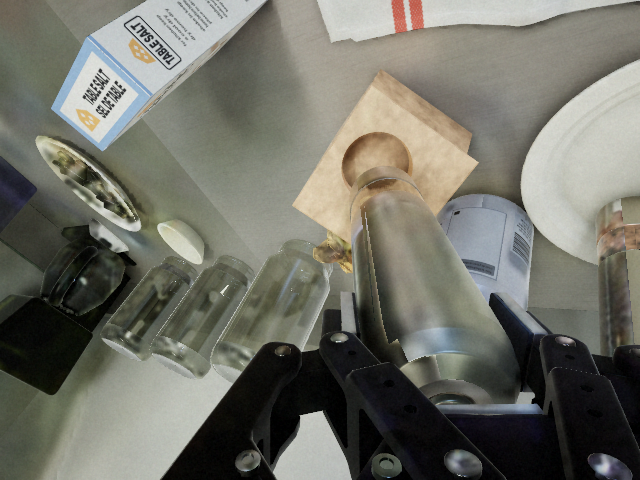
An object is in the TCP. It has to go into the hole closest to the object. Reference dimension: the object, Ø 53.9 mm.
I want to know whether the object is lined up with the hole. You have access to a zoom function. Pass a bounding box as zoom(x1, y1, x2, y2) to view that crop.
zoom(220, 100, 510, 390)
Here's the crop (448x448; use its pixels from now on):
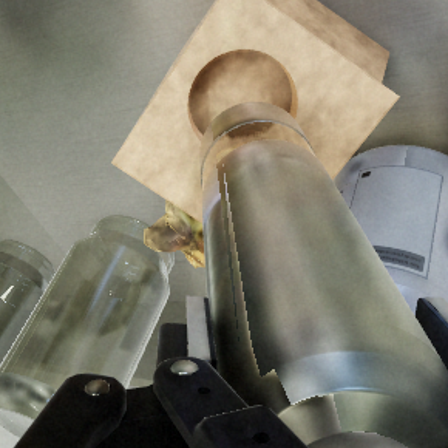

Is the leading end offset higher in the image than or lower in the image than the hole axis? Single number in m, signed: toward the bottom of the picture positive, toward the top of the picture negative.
0.0223

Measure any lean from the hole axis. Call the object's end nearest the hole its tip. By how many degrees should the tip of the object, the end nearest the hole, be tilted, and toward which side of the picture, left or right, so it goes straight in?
1.7° to the right

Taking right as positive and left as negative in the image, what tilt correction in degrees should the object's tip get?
1.7°

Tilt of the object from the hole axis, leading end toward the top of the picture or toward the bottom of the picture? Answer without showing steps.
Up
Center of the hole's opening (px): (242, 105)
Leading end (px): (251, 152)
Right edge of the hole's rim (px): (297, 106)
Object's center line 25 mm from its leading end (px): (256, 168)
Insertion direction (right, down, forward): [0.08, -0.32, 0.95]
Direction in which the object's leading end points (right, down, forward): [0.05, -0.41, 0.91]

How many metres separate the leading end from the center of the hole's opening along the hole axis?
Hard to tell when looking along the axis: roughly 0.0000 to 0.0290 m. A look from the side would settle it.
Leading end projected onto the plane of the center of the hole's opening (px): (250, 148)
